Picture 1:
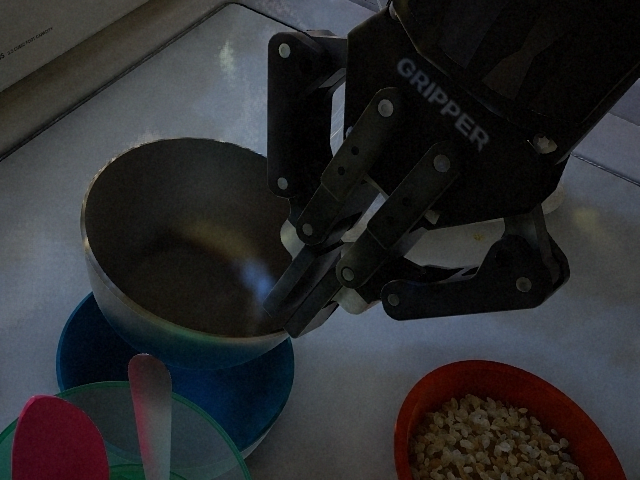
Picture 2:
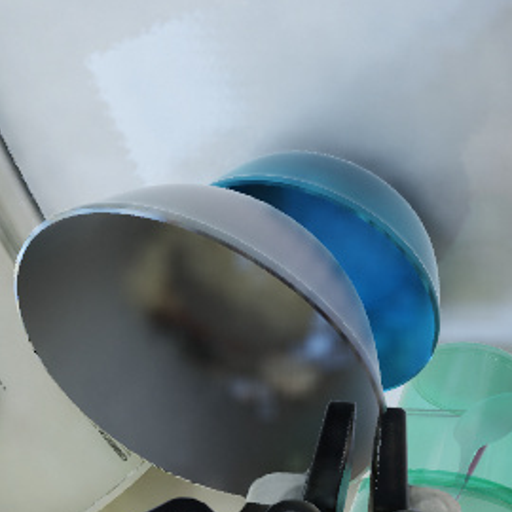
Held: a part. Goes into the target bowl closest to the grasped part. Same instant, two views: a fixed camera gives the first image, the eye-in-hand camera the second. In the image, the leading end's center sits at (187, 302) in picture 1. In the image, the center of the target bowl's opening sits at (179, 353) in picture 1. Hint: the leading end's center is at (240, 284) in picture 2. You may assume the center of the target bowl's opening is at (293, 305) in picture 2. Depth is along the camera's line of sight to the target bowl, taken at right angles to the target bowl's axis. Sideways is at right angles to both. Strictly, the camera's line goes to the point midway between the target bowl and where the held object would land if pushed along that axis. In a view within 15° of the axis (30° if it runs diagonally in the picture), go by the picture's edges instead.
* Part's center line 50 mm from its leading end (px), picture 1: (206, 229)
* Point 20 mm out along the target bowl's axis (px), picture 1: (181, 327)
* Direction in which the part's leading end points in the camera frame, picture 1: [-0.28, 0.68, 0.68]
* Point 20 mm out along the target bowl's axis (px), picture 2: (273, 342)
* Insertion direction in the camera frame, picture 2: [0.34, -0.51, 0.79]
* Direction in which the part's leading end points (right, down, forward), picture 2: [0.28, -0.45, 0.85]
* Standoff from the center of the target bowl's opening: 11.0 mm
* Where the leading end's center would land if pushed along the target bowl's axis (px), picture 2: (253, 265)
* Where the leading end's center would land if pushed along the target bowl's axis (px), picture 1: (186, 316)

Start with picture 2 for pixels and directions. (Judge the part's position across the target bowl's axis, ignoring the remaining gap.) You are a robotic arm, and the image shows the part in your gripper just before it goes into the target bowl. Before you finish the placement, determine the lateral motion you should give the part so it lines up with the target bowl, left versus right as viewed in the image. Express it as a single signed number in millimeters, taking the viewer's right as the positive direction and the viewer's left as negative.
+20.3 mm

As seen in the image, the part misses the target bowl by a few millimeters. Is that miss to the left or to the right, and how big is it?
To the left, 20.3 mm

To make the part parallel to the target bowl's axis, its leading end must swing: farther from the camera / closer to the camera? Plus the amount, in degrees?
Closer, 6°

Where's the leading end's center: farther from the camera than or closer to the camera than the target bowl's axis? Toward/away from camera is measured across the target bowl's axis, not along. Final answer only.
Closer

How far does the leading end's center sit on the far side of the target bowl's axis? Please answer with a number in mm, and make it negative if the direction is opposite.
-7.8

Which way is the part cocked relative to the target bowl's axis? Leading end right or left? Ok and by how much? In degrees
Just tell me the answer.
Left, 1°

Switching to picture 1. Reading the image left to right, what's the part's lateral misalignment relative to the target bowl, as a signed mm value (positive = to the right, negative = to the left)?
+1.5 mm

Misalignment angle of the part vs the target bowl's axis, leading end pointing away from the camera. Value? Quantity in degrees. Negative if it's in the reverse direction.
-1
